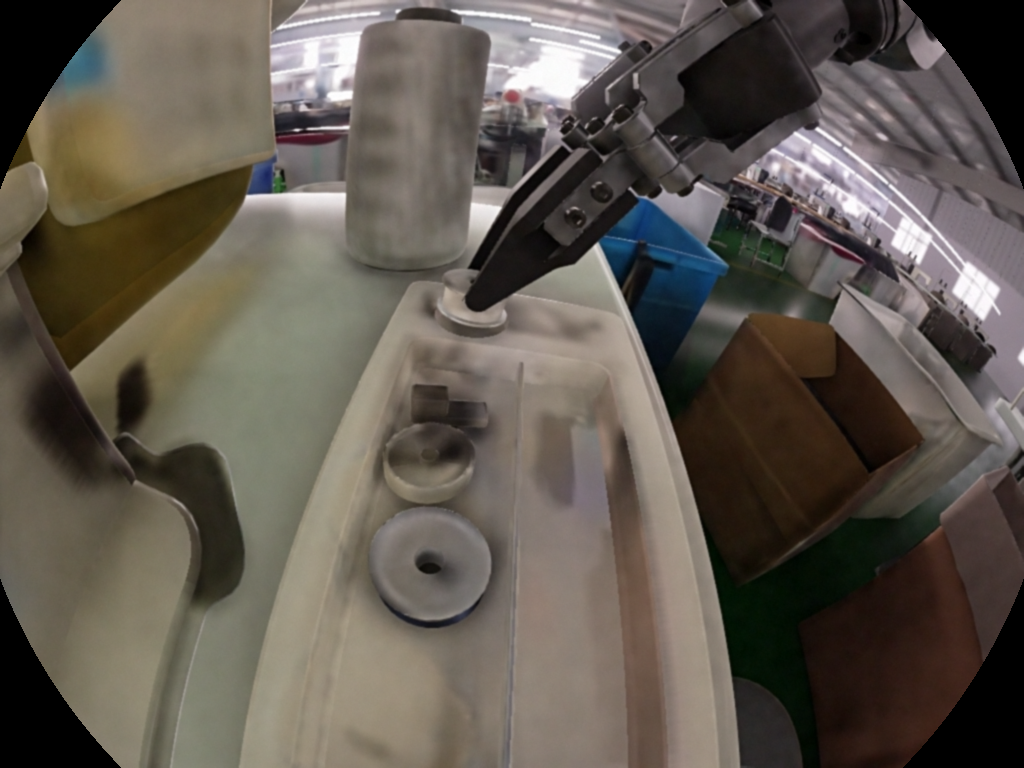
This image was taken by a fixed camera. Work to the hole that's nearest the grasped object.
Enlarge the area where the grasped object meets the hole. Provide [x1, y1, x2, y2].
[400, 260, 540, 400]
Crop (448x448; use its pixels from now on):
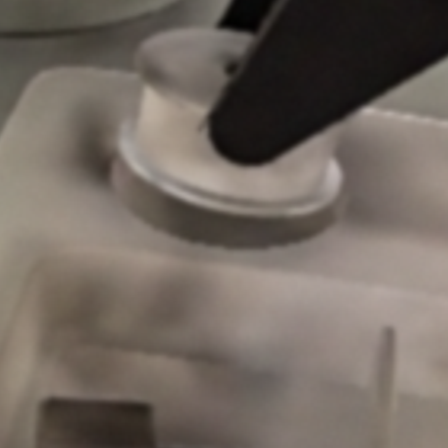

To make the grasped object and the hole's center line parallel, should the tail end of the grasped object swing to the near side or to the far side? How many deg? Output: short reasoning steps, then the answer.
Lower end at [229, 159]
10 mm back along its center line: [249, 79]
If it were straight, that would be at [239, 82]
The difference has a component of 4.3 px to the far side
At about 4.25 px/mm, that's 4.3 / 4.25 = 1.0 mm
Its tail end leans asin(1.0 / 10) = 6° that way, so its lower end points to the near side
Answer: near side, 6°

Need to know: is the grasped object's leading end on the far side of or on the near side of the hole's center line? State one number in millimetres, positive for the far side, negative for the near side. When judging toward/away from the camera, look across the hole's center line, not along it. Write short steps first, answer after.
Lower end at [229, 159], hole at [230, 179]
Gap along the axis ≈ 3.6 mm
Pushed straight in, it lands at [226, 186]
Its miss has a component of 7.6 px to the near side
Scale that way ≈ 4.67 px/mm
Offset = 7.6 / 4.67 = 1.6 mm
Answer: -1.6
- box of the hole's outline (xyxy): [111, 119, 348, 249]
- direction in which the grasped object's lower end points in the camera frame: [-0.27, 0.78, 0.57]
